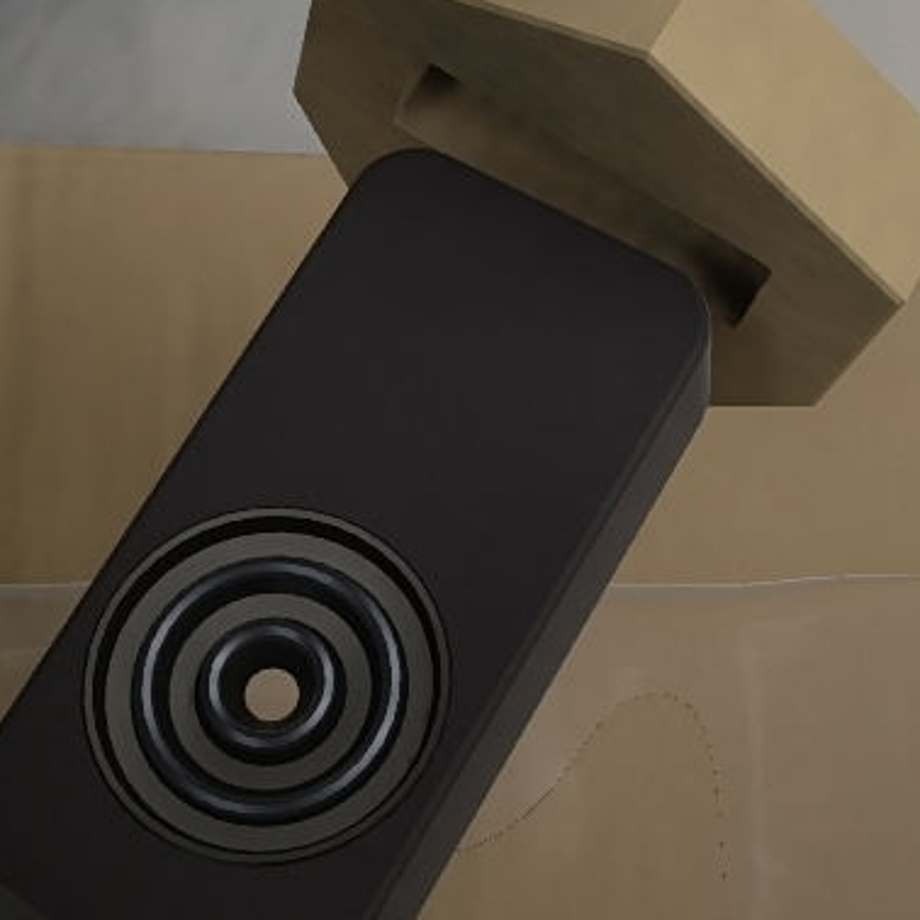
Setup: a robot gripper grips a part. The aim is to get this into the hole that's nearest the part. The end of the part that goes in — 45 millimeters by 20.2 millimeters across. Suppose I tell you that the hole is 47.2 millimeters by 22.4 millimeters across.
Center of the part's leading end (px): x=564, y=241
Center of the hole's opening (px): x=578, y=194
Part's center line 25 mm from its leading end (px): x=454, y=419
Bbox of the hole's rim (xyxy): [391, 51, 776, 329]
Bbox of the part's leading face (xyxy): [418, 130, 711, 348]
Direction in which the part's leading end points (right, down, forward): [0.48, -0.78, 0.41]
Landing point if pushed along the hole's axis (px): x=586, y=206

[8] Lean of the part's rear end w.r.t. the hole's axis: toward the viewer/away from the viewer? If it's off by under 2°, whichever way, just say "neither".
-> neither

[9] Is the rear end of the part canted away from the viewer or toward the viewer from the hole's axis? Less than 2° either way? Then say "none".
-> none

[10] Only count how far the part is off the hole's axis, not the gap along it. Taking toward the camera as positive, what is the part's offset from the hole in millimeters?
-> -1.9 mm

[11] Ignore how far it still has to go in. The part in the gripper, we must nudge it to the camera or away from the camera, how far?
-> To the camera, 1.9 mm.

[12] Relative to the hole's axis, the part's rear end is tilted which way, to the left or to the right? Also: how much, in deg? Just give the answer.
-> 0°

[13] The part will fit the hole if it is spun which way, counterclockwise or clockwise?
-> clockwise

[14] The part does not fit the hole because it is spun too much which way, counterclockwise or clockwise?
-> counterclockwise

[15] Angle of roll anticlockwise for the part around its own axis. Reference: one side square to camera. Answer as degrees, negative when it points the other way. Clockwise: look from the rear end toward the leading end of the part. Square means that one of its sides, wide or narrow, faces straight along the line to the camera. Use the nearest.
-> 14
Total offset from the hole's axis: 0.24 cm
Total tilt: 1°
